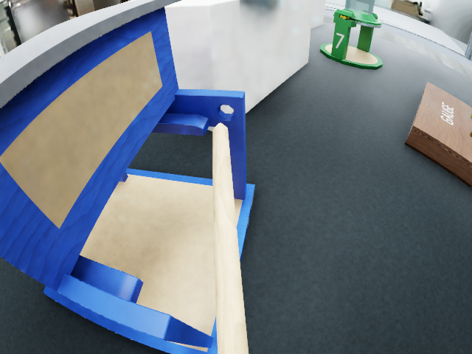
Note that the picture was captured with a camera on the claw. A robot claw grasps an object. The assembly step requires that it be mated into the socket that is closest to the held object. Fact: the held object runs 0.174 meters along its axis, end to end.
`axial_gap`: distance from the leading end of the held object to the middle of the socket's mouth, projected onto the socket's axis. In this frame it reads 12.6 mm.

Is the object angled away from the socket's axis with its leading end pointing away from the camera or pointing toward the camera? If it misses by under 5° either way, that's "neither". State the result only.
away
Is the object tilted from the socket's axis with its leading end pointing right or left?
left
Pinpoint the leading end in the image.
(220, 125)
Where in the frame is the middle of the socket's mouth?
(225, 112)
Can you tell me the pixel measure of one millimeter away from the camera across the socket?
1.3
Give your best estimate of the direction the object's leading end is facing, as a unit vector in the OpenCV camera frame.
[-0.07, -0.68, 0.73]
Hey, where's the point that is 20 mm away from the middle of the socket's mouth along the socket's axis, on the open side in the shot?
(217, 133)
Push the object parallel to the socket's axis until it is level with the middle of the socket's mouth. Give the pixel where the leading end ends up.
(225, 113)
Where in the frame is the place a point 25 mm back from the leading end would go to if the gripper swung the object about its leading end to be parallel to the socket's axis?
(208, 155)
